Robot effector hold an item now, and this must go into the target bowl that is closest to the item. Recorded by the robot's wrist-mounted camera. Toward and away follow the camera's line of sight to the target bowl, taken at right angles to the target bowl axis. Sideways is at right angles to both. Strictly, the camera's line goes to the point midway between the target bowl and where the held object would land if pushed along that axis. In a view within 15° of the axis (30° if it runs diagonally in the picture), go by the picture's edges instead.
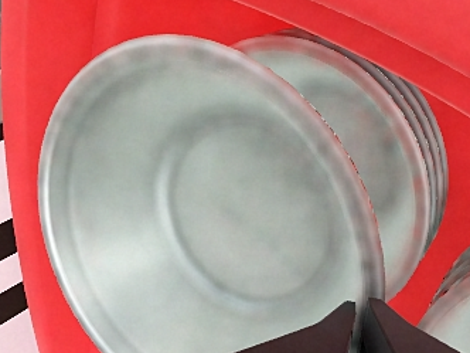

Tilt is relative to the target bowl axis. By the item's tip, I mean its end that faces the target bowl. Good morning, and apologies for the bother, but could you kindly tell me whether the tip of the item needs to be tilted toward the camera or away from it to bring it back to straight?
Toward
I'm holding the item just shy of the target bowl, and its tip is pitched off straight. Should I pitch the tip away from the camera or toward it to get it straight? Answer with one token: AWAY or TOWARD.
TOWARD
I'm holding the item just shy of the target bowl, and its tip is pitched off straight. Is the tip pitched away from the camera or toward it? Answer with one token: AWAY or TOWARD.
AWAY
